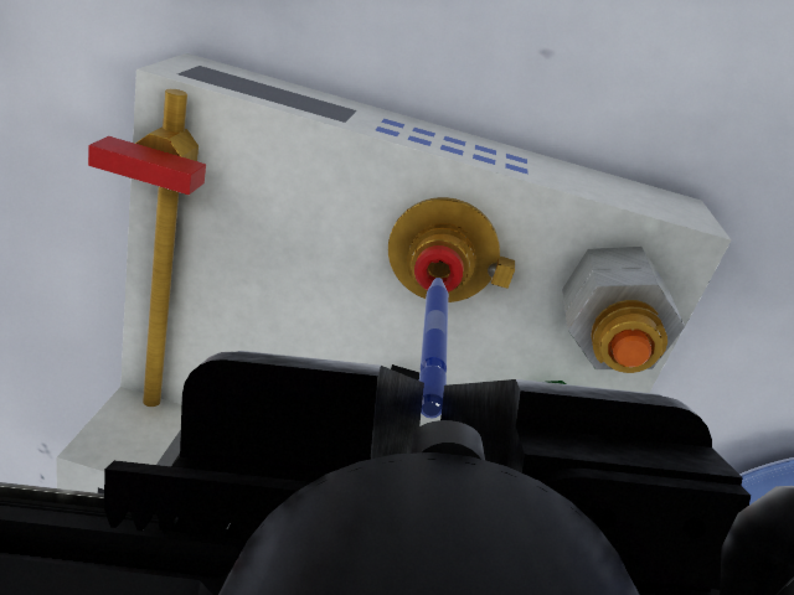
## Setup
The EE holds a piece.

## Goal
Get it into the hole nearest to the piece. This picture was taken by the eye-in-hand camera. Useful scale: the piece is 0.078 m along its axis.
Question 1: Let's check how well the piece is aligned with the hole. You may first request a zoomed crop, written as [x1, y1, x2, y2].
[380, 210, 510, 340]
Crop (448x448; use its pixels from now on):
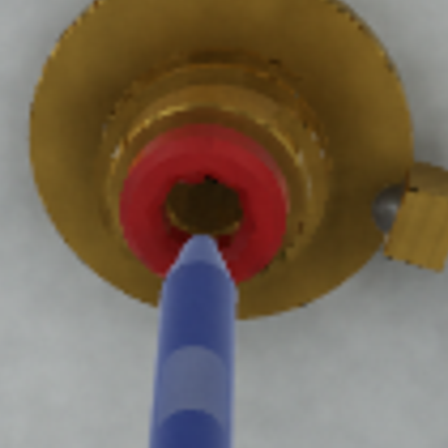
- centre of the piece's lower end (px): (201, 248)
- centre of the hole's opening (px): (201, 219)
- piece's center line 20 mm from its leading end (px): (196, 337)
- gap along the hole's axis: 2.3 mm
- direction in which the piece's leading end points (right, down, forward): [0.08, -0.46, 0.89]
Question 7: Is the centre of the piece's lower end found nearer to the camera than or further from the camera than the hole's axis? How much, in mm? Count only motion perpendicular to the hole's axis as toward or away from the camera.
2.3 mm further
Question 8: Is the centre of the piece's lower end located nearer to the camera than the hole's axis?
no
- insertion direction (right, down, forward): [0.15, -0.46, 0.88]
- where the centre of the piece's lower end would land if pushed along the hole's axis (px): (203, 239)
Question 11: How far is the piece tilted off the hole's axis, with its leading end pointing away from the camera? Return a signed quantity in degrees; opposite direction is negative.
1
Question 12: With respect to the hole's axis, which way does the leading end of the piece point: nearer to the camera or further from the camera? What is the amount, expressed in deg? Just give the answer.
1° further
